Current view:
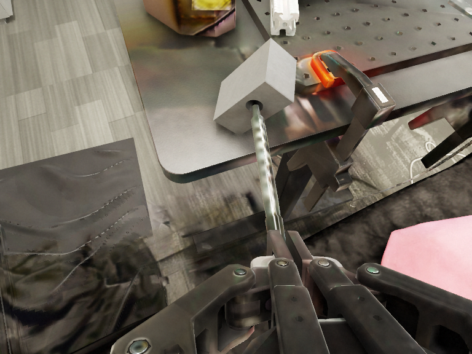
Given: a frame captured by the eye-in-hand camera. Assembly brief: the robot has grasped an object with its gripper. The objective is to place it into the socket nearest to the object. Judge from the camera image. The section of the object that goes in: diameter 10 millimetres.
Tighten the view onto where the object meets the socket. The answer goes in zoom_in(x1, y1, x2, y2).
zoom_in(200, 60, 300, 160)
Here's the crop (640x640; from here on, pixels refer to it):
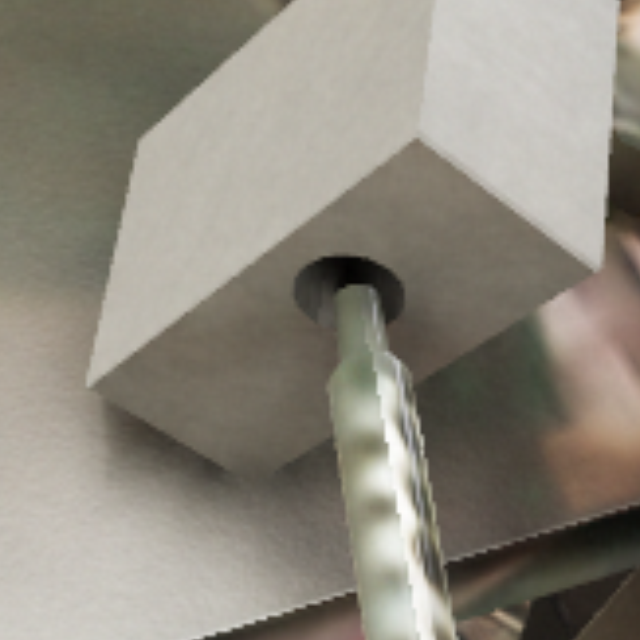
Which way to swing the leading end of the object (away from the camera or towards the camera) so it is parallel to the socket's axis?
towards
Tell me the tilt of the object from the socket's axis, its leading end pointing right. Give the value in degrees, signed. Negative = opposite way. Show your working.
Leading end at x=355, y=301
30 mm back along its center line: x=386, y=495
If it were straight, that would be at x=327, y=500
The difference has a component of 57.8 px right
At about 8.55 px/mm, that's 57.8 / 8.55 = 6.8 mm
Its tail end leans asin(6.8 / 30) = 13° that way, so its leading end points left
Final answer: -13
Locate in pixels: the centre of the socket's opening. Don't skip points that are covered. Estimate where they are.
x=348, y=294
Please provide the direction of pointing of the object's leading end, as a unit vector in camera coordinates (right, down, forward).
[-0.09, -0.87, 0.48]
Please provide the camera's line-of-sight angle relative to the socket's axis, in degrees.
49
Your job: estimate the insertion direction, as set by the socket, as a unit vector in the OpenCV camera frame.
[0.14, -0.88, 0.45]
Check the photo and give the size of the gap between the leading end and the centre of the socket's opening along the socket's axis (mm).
0.9
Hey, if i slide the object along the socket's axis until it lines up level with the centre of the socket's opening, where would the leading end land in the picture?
x=356, y=295
